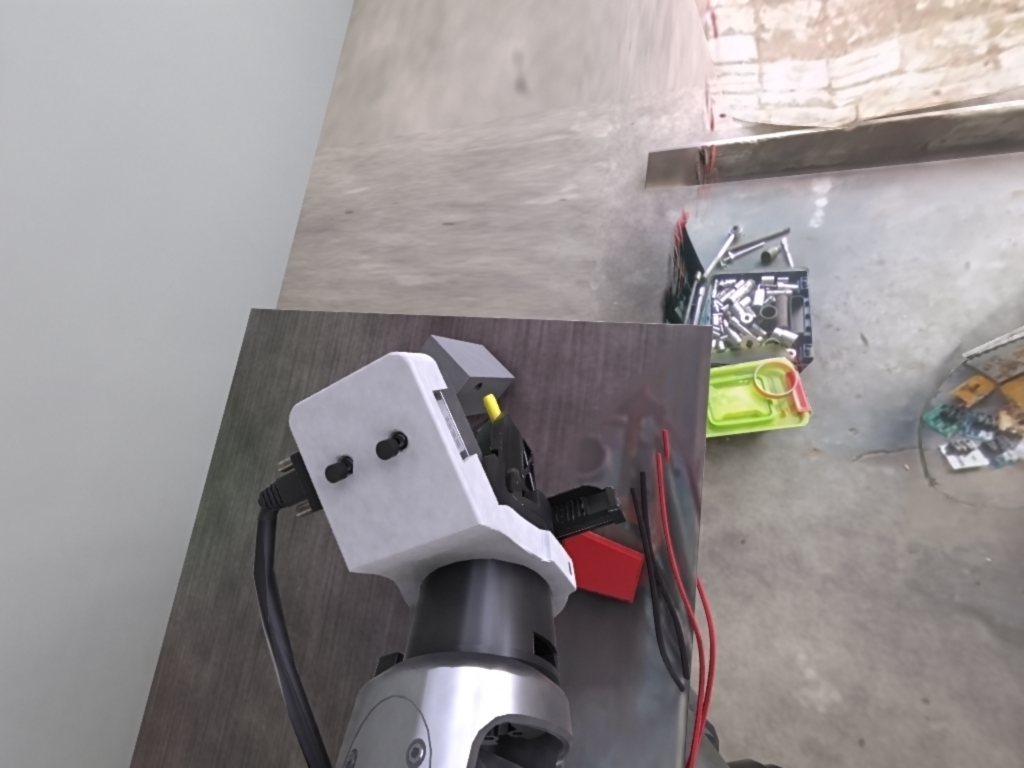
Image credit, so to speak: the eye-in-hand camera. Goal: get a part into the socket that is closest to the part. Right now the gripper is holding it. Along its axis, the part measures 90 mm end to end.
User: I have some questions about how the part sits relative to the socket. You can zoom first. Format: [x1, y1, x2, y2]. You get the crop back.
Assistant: [440, 340, 540, 440]
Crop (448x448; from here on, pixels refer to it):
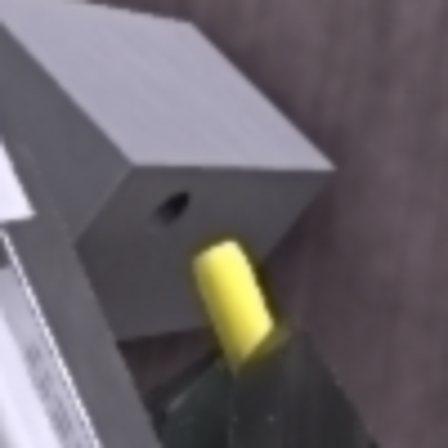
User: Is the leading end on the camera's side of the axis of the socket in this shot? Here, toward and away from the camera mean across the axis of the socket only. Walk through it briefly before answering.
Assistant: Leading end at (214, 251), socket at (168, 212)
Gap along the axis ≈ 14.9 mm
Pushed straight in, it lands at (153, 186)
Its miss has a component of 28.7 px towards the camera
Scale that way ≈ 2.46 px/mm
Offset = 28.7 / 2.46 = 11.7 mm
Answer: yes
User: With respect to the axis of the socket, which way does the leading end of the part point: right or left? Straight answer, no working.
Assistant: right
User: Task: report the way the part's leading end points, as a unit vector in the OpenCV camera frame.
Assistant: [-0.37, -0.91, 0.18]
